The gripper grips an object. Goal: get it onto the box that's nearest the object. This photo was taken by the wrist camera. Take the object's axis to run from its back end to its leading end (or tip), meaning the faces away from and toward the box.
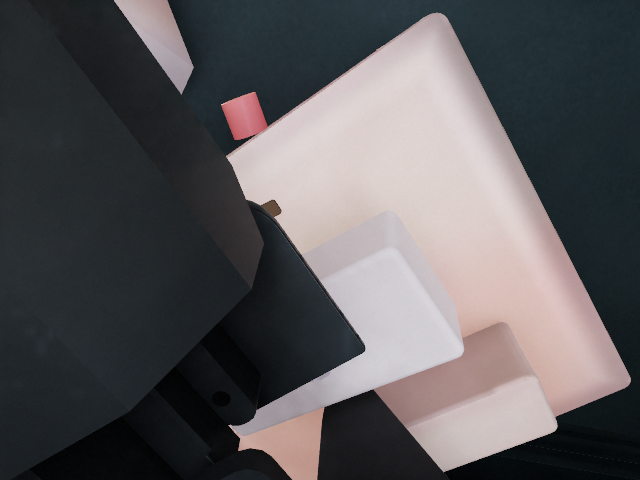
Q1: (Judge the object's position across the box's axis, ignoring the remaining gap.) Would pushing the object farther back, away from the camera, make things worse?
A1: No
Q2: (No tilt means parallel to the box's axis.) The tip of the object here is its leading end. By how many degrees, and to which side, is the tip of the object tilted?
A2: 2° to the right
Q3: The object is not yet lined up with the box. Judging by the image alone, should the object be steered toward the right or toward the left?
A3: Toward the right
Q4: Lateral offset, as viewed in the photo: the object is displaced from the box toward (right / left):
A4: Left
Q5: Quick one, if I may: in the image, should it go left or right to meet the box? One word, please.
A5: right
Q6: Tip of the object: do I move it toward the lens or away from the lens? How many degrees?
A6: Away from the lens, 9°
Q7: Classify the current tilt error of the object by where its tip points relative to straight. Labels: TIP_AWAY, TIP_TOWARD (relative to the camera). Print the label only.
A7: TIP_TOWARD
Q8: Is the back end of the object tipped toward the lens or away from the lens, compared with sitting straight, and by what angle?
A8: Away from the lens, 9°
